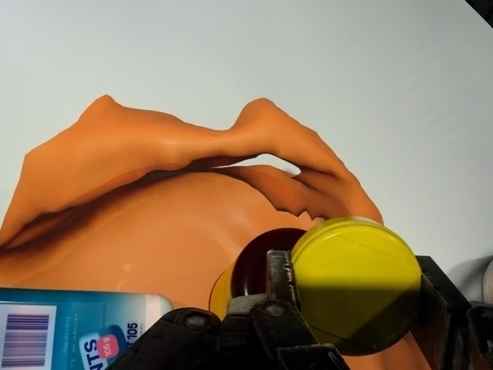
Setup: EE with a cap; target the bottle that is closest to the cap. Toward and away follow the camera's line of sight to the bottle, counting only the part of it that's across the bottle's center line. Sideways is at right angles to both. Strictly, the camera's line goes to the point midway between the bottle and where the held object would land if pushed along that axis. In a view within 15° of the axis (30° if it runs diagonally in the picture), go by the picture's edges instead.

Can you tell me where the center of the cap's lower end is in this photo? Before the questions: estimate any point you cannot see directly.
[348, 277]

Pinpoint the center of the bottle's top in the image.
[311, 277]

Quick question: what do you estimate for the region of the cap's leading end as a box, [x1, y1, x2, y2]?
[285, 216, 410, 336]

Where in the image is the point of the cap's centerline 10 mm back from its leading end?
[353, 287]

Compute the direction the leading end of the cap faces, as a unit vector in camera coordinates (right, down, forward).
[0.02, -0.14, 0.99]

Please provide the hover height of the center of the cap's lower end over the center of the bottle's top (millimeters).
22

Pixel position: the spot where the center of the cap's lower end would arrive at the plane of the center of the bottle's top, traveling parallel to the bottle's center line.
[325, 287]

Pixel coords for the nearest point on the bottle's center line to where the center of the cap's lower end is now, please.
[332, 266]

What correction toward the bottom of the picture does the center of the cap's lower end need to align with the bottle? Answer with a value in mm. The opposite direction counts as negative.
-5

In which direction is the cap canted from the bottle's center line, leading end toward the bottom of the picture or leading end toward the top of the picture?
Up

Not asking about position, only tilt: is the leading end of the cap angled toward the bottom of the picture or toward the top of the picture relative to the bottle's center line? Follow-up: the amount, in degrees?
19° up

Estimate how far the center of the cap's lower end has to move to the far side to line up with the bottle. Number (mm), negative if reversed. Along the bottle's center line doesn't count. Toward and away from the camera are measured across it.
-3

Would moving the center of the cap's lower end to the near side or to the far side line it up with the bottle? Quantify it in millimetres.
3 mm to the near side

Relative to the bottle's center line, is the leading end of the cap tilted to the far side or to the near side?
Far side
